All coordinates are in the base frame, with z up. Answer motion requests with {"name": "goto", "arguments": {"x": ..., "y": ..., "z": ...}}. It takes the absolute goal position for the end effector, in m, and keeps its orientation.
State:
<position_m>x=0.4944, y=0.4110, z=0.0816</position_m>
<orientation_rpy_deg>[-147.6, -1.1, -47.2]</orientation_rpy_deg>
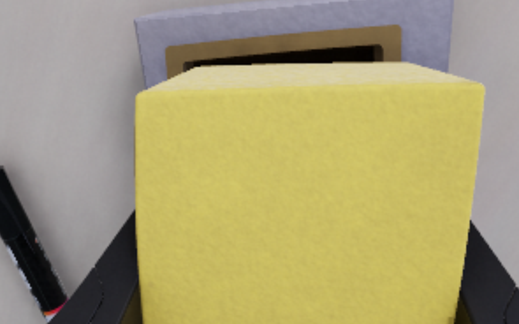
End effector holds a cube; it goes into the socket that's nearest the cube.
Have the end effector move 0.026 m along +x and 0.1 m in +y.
{"name": "goto", "arguments": {"x": 0.5204, "y": 0.5110, "z": 0.0816}}
